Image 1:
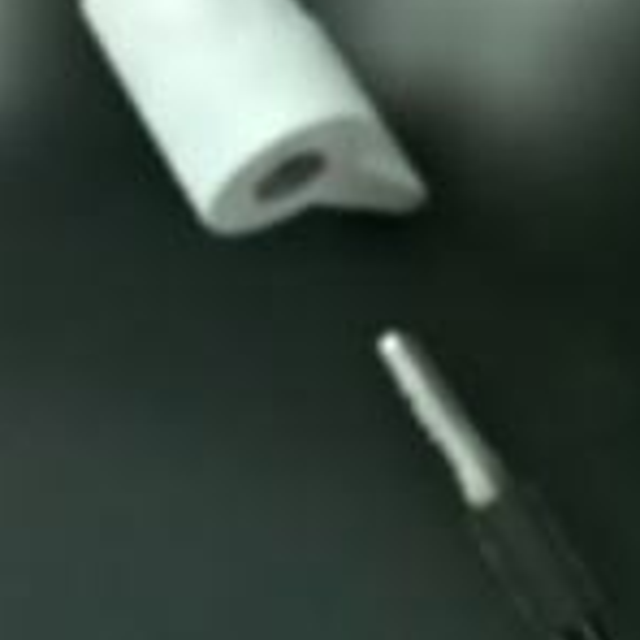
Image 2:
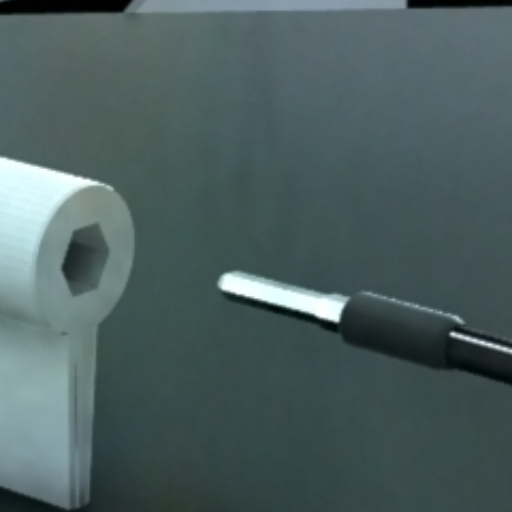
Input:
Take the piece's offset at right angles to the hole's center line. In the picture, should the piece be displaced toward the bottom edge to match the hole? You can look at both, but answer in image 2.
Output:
Yes
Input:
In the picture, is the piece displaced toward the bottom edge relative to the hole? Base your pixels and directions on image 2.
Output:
No
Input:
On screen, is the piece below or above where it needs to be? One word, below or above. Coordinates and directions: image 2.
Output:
above
